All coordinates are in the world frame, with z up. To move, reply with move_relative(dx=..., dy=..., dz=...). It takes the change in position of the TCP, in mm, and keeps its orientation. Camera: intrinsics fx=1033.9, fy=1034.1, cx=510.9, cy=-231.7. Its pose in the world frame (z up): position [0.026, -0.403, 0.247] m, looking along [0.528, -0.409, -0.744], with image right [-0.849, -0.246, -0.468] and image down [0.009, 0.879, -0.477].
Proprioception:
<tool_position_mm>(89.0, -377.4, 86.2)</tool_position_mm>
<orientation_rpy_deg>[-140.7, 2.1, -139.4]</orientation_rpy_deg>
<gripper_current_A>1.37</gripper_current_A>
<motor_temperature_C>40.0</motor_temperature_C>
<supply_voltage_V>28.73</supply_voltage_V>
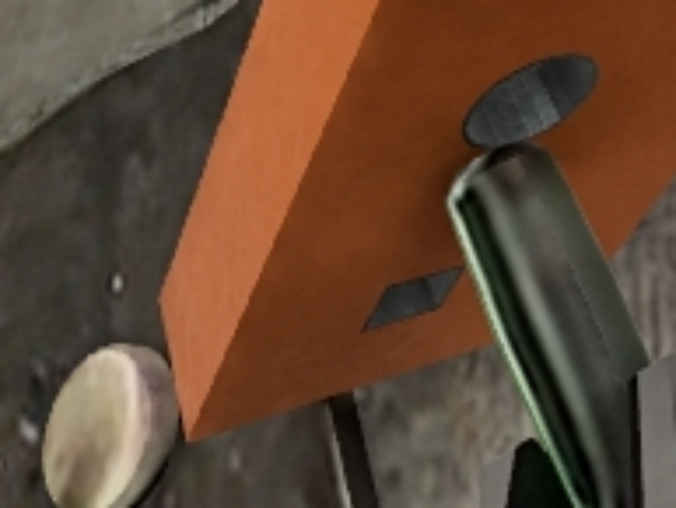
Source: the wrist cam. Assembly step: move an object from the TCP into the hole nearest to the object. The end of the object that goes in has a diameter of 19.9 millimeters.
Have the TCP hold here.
move_relative(dx=0.0, dy=0.0, dz=0.0)
